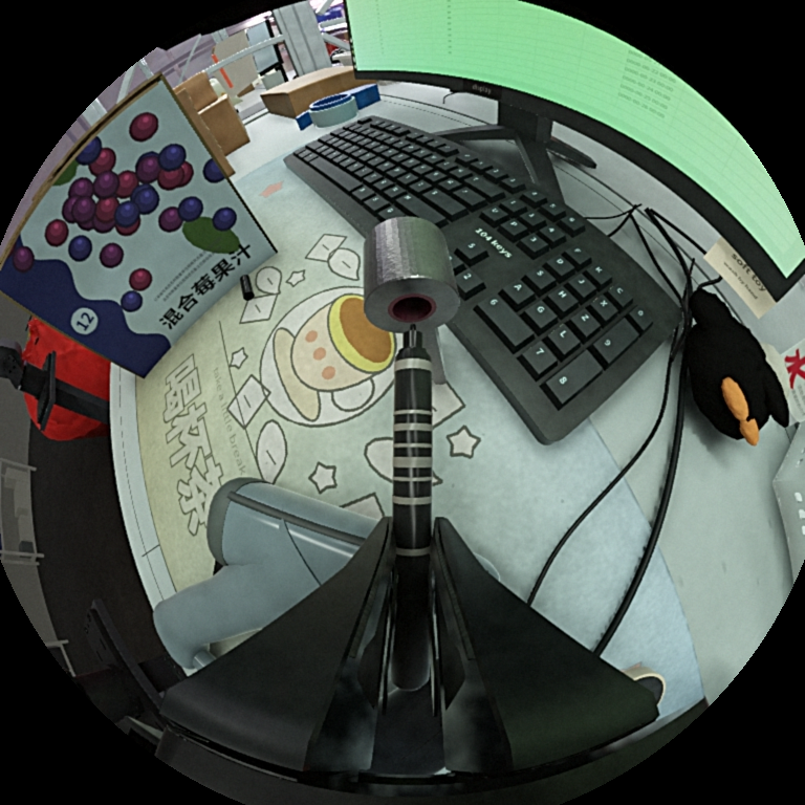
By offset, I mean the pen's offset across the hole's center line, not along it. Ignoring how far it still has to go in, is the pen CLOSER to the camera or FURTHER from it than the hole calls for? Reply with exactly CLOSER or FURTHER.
FURTHER
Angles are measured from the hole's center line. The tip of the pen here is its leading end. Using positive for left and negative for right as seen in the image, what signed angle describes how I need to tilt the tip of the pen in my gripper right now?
6°
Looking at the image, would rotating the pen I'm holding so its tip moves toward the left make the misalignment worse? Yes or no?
No
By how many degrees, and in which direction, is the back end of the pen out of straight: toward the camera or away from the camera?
7°, away from the camera
